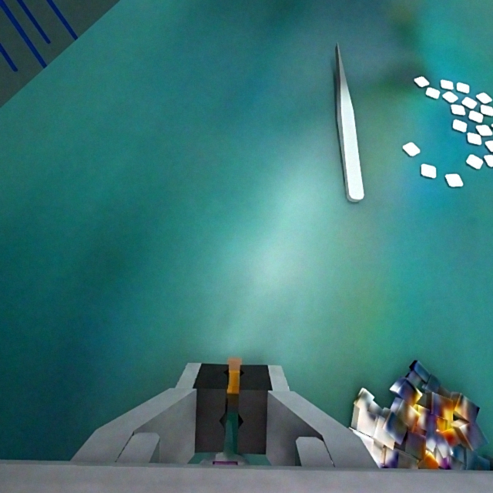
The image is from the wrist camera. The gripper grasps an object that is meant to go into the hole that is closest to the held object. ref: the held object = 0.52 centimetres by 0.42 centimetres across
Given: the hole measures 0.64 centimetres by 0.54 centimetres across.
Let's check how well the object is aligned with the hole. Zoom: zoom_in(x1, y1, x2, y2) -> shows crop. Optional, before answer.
zoom_in(140, 283, 350, 493)
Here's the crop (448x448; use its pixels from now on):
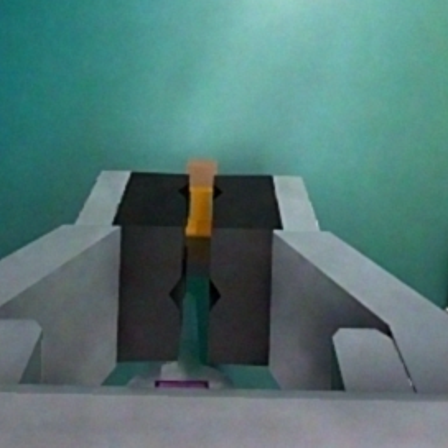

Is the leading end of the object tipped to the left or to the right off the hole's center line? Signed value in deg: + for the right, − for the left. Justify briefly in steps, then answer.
Leading end at (198,267)
10 mm back along its center line: (200,208)
If it were straight, that would be at (202,198)
The difference has a component of 1.2 px to the left
At about 6.01 px/mm, that's 1.2 / 6.01 = 0.2 mm
Its tail end leans asin(0.2 / 10) = 1° that way, so its leading end points to the right
Answer: 1

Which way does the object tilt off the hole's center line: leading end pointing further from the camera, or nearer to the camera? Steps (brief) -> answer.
If it were straight, the object would be seen about 74° from end-on
It's seen about 51° from end-on
Its tail end leans 74 - 51 = 23° nearer to the camera, so its leading end points further from the camera
Answer: Further

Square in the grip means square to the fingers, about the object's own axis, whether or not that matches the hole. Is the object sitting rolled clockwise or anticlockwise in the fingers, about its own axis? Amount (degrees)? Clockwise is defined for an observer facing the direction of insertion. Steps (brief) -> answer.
Across its leading end, its midline runs from (183,266) to (214,267)
Square in the fingers, that would run from (183,266) to (214,267)
So it's rolled about 0°
Answer: 0°

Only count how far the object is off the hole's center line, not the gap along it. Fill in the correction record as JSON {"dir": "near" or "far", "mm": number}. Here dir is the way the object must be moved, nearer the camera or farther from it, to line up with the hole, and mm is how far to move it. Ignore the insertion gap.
{"dir": "near", "mm": 9.1}

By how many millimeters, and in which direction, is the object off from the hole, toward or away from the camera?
9.1 mm away from the camera
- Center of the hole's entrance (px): (181,394)
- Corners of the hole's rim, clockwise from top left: (159,382), (204,383), (204,406), (156,406)
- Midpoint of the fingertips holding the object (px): (201,211)
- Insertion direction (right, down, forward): [-0.03, 0.94, -0.34]
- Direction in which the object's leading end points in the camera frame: [-0.03, 1.00, 0.06]
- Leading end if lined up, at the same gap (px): (186,288)
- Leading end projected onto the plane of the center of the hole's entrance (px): (194,359)
